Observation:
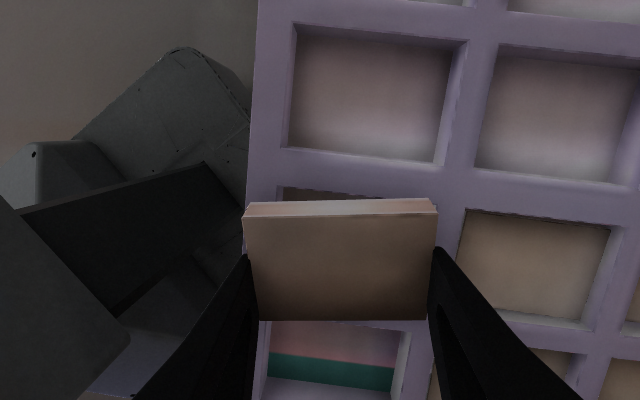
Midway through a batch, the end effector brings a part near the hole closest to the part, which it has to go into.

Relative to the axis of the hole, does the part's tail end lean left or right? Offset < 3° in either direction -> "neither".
neither

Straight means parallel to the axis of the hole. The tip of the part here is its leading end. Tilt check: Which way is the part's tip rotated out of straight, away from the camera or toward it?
The tip is rotated 13° toward the camera.

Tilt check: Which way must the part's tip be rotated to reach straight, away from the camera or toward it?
The tip must be rotated 13° away from the camera.

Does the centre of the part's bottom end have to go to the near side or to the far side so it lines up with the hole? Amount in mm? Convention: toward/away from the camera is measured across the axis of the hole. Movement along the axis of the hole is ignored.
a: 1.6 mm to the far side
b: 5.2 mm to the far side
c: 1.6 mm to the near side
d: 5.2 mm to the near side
b

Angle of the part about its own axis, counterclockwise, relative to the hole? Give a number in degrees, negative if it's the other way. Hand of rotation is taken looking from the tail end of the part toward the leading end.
9

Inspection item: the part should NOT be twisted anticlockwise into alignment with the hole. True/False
True

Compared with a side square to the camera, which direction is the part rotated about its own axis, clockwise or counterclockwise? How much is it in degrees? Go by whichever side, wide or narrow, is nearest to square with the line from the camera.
counterclockwise, 1°

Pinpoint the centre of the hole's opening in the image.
(349, 250)

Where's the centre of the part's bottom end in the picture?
(339, 253)

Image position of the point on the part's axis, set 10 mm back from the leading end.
(339, 273)

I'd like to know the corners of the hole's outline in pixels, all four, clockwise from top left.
(277, 185), (437, 204), (417, 310), (268, 291)

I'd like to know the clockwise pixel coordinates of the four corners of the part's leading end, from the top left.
(249, 201), (429, 197), (419, 298), (264, 299)

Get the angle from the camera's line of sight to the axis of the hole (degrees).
21°

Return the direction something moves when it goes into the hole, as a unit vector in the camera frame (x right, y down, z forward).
[0.05, -0.21, 0.98]

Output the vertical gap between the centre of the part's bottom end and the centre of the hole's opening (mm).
15.7 mm

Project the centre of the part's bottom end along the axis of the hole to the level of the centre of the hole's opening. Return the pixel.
(339, 237)

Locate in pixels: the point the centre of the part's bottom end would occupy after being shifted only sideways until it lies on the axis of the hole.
(351, 267)
